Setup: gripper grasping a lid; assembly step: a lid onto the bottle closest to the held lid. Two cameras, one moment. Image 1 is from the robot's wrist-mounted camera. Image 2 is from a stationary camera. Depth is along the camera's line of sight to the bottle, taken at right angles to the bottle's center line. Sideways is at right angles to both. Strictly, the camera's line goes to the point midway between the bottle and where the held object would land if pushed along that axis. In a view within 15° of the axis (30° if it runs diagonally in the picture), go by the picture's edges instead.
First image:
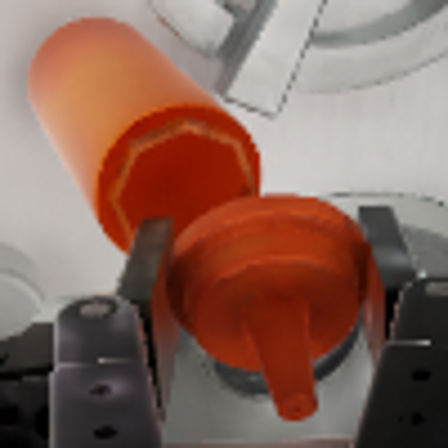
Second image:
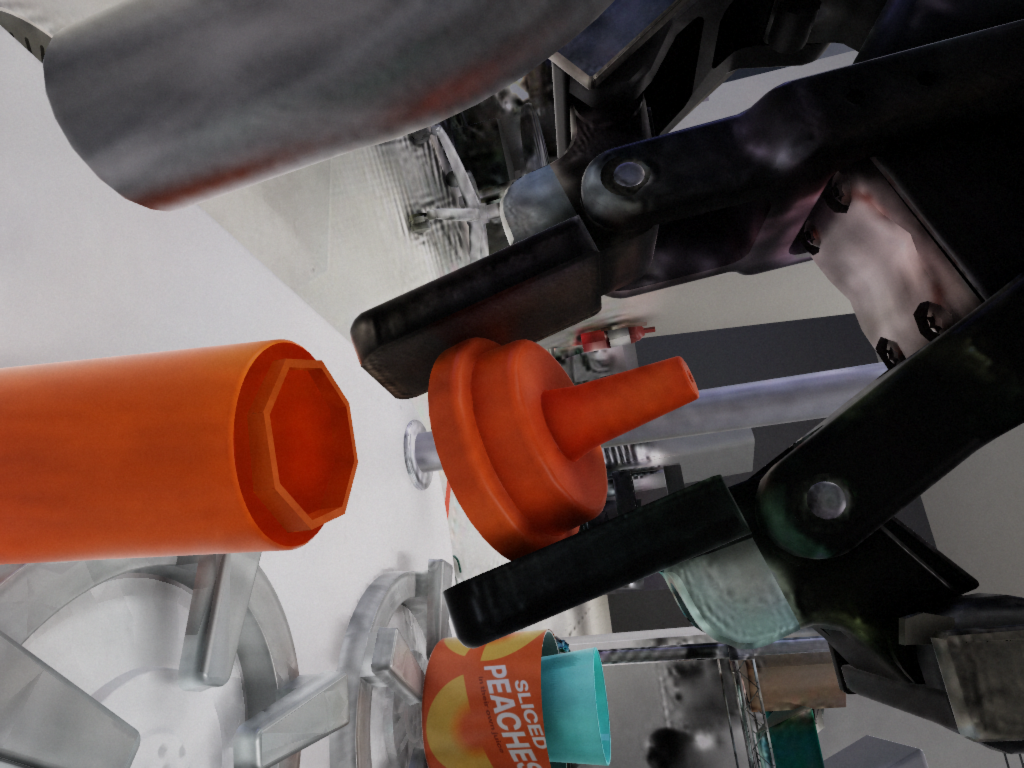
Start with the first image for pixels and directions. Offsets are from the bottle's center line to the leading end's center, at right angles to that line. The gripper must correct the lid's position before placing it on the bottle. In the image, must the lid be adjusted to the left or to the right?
To the left

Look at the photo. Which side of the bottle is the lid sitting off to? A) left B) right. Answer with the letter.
B

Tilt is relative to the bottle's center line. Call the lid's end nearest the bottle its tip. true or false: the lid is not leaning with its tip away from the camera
true

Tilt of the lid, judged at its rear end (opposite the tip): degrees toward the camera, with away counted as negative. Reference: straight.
-10°

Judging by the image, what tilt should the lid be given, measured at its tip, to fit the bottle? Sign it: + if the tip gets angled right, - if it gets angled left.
-18°

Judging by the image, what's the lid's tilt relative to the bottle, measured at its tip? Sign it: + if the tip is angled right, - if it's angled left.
18°

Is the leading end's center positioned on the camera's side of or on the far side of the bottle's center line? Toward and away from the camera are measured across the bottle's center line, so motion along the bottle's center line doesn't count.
Far side

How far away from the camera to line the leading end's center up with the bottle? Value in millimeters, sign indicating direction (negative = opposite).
-4
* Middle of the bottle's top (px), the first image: (186, 194)
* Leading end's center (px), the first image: (267, 267)
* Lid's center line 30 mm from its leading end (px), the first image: (285, 409)
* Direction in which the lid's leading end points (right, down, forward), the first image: [-0.09, -0.59, 0.80]
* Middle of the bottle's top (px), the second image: (317, 441)
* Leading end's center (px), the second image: (497, 453)
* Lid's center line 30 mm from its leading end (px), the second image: (678, 366)
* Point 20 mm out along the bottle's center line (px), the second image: (430, 423)
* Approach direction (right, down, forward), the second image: [-0.97, 0.16, 0.19]
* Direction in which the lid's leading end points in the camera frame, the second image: [-0.82, 0.43, 0.38]
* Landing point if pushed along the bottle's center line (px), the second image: (313, 479)
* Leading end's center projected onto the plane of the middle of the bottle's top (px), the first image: (219, 194)
